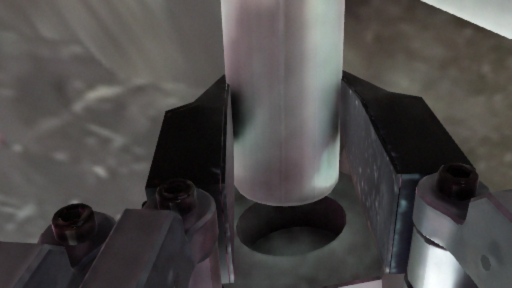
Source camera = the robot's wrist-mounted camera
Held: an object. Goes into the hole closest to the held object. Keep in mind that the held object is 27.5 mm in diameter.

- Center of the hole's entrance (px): (290, 220)
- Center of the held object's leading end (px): (285, 179)
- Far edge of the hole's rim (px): (286, 192)
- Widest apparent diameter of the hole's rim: 111 px
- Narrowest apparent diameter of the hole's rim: 64 px
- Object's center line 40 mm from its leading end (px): (282, 25)
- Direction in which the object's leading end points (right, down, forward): [0.04, 0.91, 0.42]
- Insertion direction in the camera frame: [0.15, 0.89, 0.43]
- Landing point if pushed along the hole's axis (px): (289, 207)
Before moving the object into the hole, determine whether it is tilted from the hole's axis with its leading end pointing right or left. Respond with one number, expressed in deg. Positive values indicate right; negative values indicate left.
-7
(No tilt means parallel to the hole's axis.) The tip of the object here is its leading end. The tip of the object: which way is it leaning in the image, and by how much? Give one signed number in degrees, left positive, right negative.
7°
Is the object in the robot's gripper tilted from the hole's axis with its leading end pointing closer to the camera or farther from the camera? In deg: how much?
Closer, 1°
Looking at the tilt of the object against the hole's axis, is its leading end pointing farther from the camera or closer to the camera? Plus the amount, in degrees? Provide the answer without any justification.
Closer, 1°
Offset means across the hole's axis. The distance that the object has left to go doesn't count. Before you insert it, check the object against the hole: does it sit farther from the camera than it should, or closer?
Farther
